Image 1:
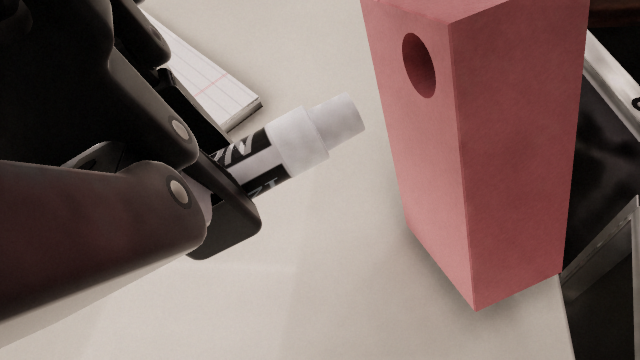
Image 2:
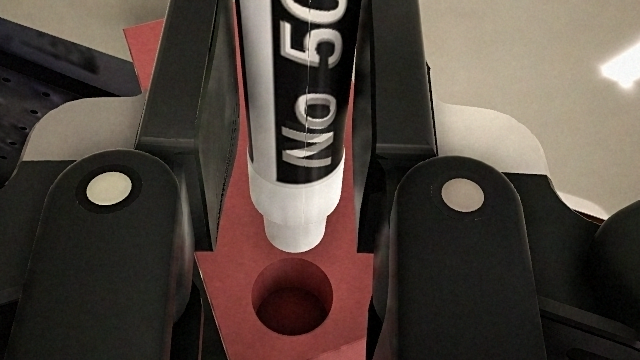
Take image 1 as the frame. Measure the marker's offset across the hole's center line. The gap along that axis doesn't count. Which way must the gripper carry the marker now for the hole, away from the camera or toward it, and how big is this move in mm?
Toward the camera, 6 mm.
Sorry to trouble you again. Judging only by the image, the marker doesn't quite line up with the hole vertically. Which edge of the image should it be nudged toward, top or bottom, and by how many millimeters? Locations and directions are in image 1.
Top, 5 mm
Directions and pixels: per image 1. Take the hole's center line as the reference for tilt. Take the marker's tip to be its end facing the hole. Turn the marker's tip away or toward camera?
away
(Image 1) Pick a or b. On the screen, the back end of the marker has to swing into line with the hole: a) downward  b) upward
b
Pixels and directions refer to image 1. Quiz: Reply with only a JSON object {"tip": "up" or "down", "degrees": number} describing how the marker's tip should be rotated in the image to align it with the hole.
{"tip": "down", "degrees": 6.2}
